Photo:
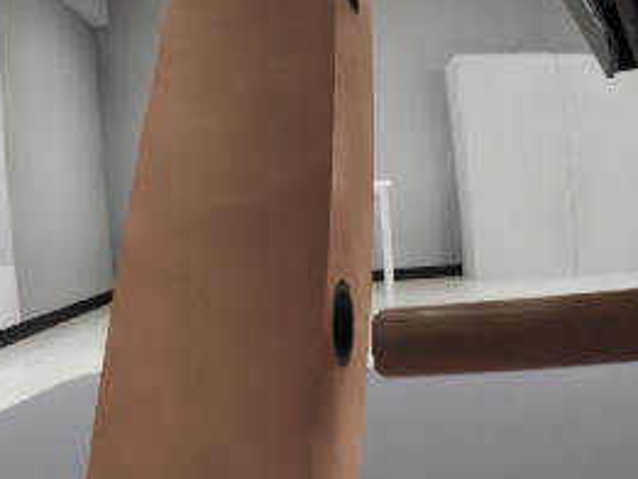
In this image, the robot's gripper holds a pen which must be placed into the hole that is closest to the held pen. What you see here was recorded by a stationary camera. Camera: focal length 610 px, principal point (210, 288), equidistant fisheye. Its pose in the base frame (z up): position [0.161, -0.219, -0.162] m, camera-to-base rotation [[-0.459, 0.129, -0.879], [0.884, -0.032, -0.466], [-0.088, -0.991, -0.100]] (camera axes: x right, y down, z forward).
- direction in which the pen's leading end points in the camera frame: [-0.90, 0.08, 0.42]
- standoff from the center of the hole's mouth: 5.7 mm
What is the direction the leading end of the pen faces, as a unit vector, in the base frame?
[0.06, -1.00, -0.04]
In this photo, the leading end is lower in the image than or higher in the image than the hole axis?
lower
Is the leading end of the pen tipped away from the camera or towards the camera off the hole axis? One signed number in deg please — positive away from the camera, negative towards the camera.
-3
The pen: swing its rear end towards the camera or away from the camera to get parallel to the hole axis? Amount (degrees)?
3 degrees towards
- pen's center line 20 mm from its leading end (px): (523, 334)
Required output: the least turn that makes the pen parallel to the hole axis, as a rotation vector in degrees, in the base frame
[-2, 0, -3]
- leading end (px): (376, 344)
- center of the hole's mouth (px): (343, 323)
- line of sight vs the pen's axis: 80 degrees
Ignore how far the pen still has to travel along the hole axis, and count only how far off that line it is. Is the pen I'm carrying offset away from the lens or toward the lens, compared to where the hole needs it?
It's offset toward the lens.
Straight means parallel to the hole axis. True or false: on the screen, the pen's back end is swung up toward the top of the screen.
True
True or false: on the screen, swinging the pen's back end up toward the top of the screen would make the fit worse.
True
